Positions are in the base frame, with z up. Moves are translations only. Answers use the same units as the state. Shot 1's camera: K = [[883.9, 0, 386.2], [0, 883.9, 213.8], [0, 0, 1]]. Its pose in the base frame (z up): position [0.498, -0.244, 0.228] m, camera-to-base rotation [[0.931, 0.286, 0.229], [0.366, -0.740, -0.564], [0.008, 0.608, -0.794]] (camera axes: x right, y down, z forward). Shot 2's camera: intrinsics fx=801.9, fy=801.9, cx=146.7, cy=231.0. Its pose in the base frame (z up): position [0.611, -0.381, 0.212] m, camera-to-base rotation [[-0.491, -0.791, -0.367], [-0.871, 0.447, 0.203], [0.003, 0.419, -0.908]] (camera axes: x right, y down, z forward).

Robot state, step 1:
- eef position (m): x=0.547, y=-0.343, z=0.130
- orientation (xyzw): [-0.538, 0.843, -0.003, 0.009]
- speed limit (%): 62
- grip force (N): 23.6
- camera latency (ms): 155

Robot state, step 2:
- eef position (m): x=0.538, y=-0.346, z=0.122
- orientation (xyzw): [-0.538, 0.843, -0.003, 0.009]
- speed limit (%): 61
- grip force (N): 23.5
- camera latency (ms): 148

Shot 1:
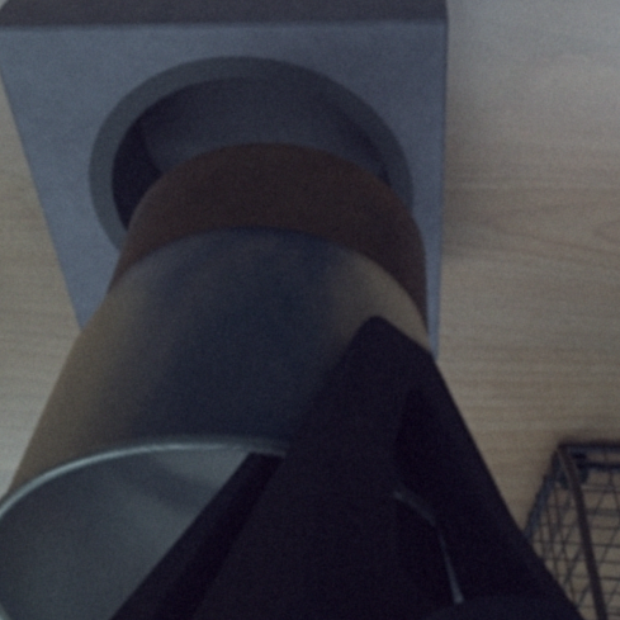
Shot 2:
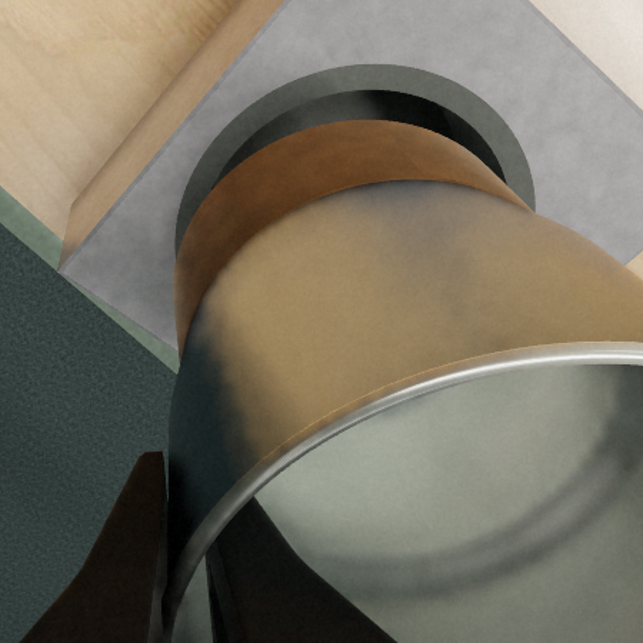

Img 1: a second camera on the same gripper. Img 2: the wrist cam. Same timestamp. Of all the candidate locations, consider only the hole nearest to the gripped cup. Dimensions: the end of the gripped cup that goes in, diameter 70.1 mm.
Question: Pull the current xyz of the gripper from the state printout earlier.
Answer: x=0.538, y=-0.346, z=0.122
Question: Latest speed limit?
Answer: 61%
